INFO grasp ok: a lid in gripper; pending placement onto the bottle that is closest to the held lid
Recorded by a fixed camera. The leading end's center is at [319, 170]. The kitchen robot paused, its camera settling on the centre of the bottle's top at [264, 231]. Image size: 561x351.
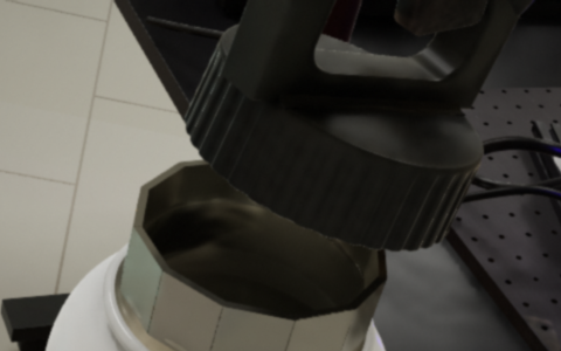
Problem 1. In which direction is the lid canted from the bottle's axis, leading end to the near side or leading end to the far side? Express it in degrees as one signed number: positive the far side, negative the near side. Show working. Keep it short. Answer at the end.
If it were straight, the lid would be seen about 58° from end-on
It's seen about 68° from end-on
Its tail end leans 68 - 58 = 10° to the far side, so its leading end points to the near side
So: -10
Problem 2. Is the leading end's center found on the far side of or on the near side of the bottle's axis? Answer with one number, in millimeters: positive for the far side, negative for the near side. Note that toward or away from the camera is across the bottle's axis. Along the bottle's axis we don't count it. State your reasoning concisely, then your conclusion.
Leading end at [319, 170], bottle at [264, 231]
Gap along the axis ≈ 13.3 mm
Pushed straight on, it lands at [305, 214]
Its miss has a component of 28.9 px to the far side
Scale that way ≈ 2.33 px/mm
Offset = 28.9 / 2.33 = 12.4 mm
So: 12.4
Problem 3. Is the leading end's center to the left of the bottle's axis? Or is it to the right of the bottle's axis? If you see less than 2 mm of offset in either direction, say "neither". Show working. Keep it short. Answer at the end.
Leading end at [319, 170], bottle at [264, 231]
Gap along the axis ≈ 13.3 mm
Pushed straight on, it lands at [305, 214]
Its miss has a component of 34.7 px right
Scale that way ≈ 4.12 px/mm
Offset = 34.7 / 4.12 = 8.4 mm
So: right
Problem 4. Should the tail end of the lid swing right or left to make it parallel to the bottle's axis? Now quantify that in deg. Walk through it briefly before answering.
Leading end at [319, 170]
30 mm back along its center line: [370, 61]
If it were straight, that would be at [352, 63]
The difference has a component of 16.7 px right
At about 4.35 px/mm, that's 16.7 / 4.35 = 3.8 mm
Its tail end leans asin(3.8 / 30) = 7° that way, so its leading end points left
So: 7° left
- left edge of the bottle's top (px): [138, 194]
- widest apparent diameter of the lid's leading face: 286 px
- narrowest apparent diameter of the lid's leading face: 110 px
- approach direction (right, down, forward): [-0.27, 0.78, 0.56]
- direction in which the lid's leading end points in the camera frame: [-0.40, 0.82, 0.41]
